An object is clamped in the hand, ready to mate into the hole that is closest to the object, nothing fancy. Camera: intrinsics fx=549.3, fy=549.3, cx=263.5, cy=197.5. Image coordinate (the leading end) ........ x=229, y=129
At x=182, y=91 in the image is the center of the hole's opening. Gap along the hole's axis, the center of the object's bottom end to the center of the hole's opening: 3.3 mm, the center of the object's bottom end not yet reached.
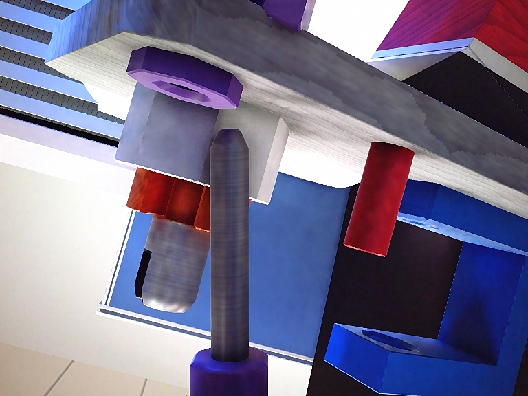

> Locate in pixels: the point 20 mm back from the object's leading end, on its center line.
x=229, y=240

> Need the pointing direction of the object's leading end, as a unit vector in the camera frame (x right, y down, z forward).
[0.00, -1.00, -0.06]

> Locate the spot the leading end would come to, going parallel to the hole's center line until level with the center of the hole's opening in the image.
x=234, y=111

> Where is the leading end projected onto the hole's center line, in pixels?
x=177, y=110

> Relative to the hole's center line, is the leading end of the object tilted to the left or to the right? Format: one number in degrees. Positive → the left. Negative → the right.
16.1

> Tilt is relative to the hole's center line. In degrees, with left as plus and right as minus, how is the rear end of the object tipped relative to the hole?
-16.1°

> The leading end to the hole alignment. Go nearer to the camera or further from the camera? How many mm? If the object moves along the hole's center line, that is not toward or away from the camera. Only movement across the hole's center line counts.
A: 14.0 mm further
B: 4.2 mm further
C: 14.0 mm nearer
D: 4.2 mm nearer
D

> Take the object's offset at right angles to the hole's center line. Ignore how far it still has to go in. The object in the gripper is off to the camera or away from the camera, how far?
Away from the camera, 4.2 mm.

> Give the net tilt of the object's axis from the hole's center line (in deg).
16.3
